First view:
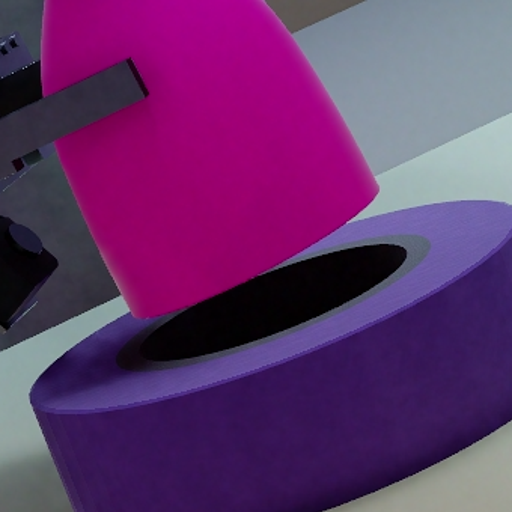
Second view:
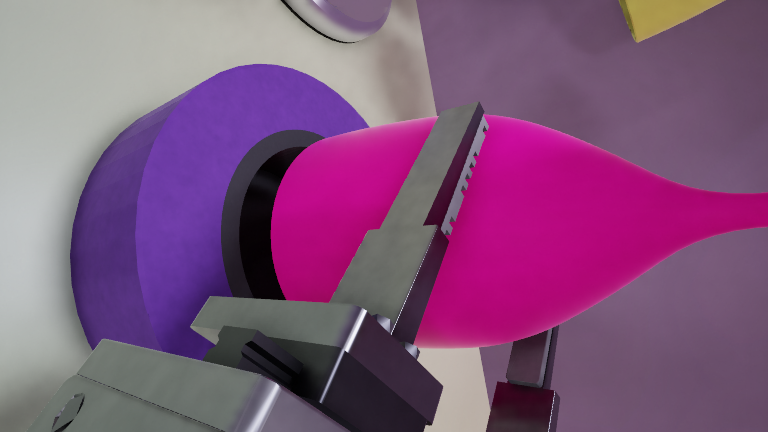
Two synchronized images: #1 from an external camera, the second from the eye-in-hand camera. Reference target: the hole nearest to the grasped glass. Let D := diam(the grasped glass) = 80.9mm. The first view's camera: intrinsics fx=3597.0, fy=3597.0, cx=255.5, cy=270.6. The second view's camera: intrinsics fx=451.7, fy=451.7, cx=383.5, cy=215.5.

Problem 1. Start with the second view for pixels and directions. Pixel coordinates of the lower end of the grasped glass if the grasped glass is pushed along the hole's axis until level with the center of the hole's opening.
x=324, y=242
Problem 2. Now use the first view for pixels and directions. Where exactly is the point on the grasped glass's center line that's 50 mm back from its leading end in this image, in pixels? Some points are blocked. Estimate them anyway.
x=177, y=100
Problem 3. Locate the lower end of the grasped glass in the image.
x=256, y=252
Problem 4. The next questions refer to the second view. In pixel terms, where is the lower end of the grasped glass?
x=352, y=237
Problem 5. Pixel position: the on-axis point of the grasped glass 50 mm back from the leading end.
x=462, y=229
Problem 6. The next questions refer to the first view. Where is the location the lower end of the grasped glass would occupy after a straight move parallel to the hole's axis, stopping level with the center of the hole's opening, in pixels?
x=275, y=301
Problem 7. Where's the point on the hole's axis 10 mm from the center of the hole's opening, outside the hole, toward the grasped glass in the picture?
x=260, y=270
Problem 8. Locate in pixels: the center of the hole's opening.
x=272, y=301
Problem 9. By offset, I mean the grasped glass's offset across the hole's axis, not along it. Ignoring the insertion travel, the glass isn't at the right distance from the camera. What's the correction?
Move it farther from the camera.
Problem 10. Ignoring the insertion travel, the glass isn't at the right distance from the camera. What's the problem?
It's too close to the camera.
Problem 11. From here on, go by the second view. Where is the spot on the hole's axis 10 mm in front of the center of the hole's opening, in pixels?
x=340, y=240
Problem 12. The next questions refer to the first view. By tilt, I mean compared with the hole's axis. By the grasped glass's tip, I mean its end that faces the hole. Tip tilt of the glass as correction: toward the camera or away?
As correction, the tip should be tilted 3° away from the camera.
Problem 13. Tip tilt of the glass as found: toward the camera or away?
As found, the tip is tilted 3° toward the camera.
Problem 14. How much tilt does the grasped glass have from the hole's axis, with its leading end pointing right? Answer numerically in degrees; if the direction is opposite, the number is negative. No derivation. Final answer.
6
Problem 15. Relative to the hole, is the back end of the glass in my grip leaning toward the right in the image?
No
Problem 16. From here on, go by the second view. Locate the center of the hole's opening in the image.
x=322, y=244
